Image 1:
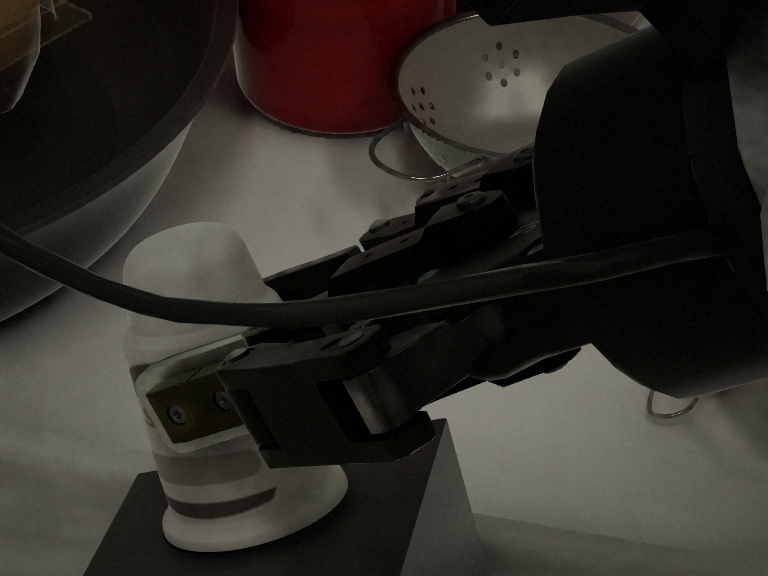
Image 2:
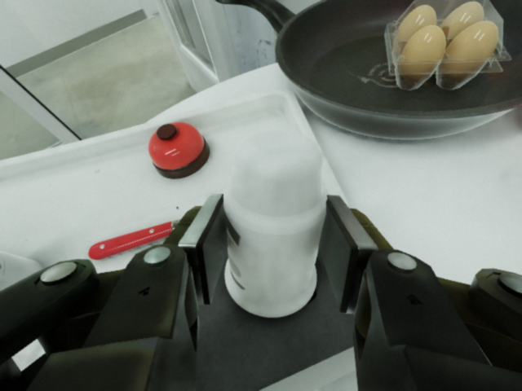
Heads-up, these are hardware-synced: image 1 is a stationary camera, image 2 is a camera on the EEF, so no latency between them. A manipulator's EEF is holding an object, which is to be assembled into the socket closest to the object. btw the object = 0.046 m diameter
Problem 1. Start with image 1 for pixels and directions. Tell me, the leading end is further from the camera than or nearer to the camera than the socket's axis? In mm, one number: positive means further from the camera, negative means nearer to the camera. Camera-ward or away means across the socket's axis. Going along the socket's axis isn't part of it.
-6

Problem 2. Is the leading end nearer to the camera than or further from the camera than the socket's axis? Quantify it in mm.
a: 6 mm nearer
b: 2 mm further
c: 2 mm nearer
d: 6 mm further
a

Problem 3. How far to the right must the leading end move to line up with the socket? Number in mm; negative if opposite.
0

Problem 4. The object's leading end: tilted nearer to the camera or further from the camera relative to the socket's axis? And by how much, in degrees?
0°

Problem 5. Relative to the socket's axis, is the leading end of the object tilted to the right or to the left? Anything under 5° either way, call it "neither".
neither

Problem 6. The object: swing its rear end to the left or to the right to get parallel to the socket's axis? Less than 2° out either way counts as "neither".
neither
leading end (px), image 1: [255, 506]
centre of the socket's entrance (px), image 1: [254, 508]
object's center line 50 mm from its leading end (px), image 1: [200, 318]
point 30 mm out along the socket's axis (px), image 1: [220, 397]
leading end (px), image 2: [270, 271]
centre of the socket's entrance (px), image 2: [278, 267]
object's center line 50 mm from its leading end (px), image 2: [275, 191]
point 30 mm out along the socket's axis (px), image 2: [281, 227]
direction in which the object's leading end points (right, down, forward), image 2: [-0.01, 0.80, 0.60]
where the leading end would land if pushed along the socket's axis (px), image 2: [270, 274]
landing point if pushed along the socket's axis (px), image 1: [258, 516]

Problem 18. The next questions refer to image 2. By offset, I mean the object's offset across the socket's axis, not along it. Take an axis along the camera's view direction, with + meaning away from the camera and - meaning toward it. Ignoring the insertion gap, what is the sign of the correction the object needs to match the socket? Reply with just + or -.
+

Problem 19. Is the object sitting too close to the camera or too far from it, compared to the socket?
Too close
